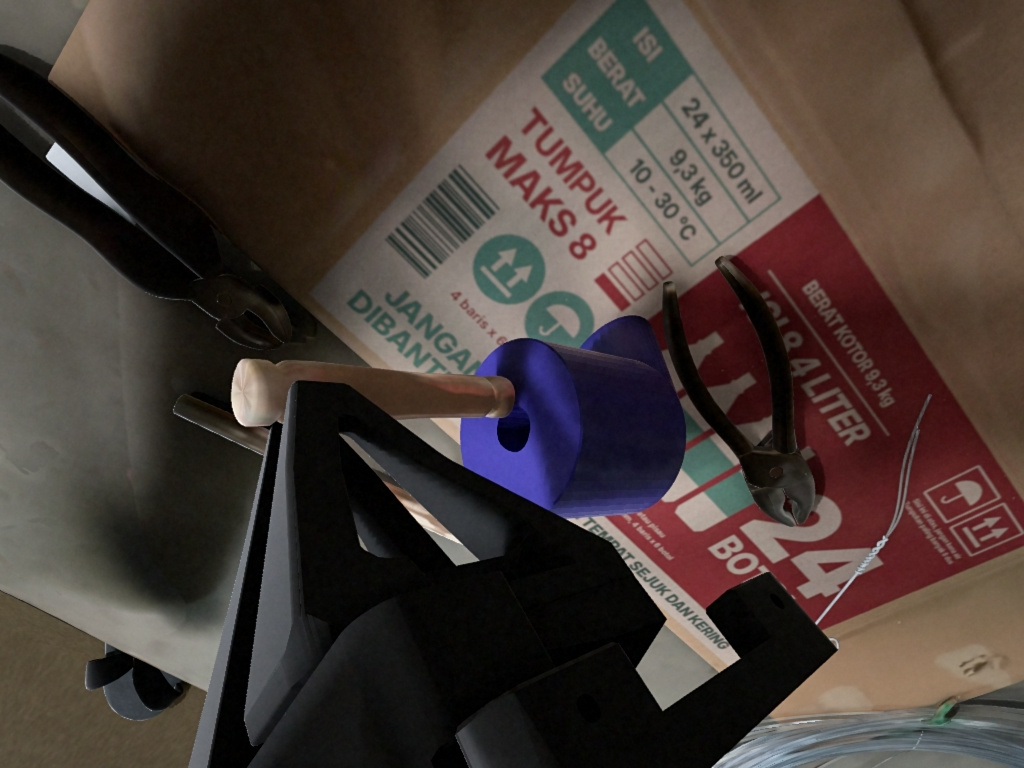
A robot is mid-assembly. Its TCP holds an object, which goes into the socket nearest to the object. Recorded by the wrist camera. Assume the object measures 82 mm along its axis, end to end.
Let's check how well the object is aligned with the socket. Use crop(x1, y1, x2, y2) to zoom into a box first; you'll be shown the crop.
crop(320, 230, 570, 480)
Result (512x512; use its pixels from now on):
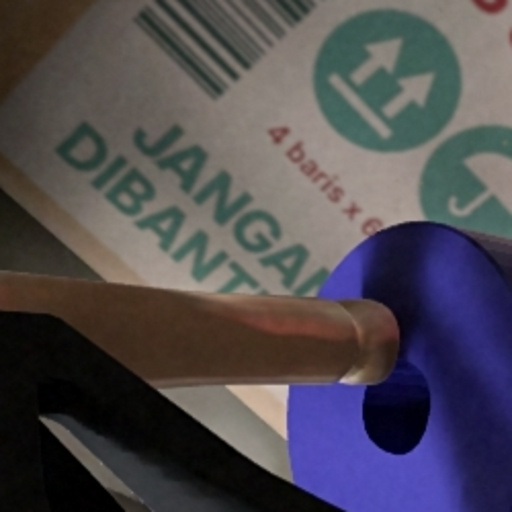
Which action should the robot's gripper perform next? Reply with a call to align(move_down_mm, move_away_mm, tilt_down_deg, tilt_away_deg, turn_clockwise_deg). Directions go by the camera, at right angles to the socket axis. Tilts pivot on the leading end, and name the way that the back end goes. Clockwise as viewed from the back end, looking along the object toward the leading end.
align(9.9, -5.3, -4, 4, 0)
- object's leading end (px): [369, 341]
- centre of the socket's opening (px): [395, 406]
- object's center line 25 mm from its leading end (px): [246, 339]
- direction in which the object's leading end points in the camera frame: [0.71, 0.03, 0.70]
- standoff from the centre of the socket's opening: 2.2 mm
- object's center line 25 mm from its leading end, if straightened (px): [240, 326]
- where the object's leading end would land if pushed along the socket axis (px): [379, 342]
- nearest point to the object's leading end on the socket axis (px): [384, 405]
